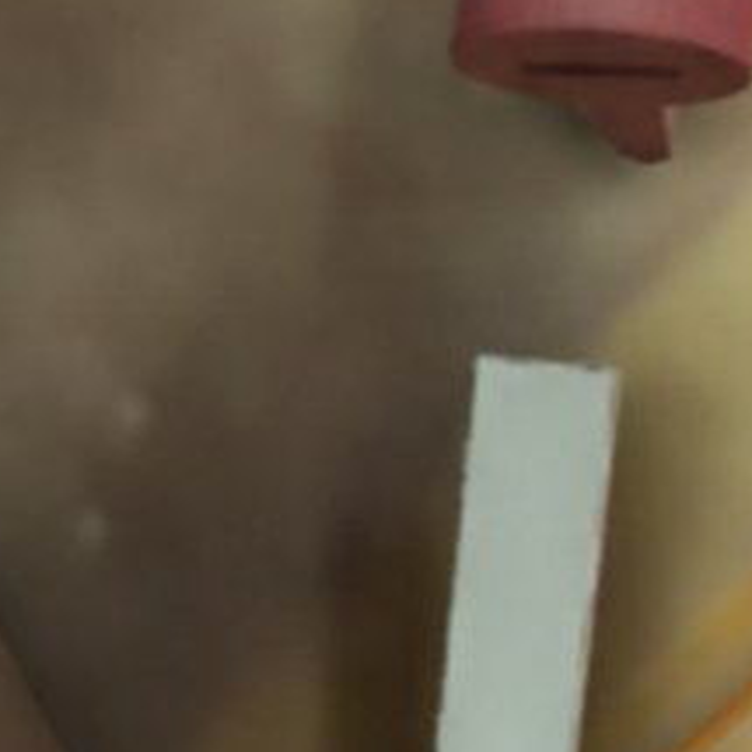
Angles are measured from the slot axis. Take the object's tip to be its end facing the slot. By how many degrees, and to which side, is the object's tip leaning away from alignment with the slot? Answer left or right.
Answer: 3 degrees, left
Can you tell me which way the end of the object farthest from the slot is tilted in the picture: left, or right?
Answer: Right
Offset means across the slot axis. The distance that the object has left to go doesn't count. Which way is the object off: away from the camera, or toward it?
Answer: toward
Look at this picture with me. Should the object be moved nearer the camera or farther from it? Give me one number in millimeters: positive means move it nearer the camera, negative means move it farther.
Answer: -2 mm
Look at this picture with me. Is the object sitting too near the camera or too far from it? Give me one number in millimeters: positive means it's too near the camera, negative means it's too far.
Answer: +2 mm
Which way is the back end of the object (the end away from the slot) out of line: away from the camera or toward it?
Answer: Away from the camera
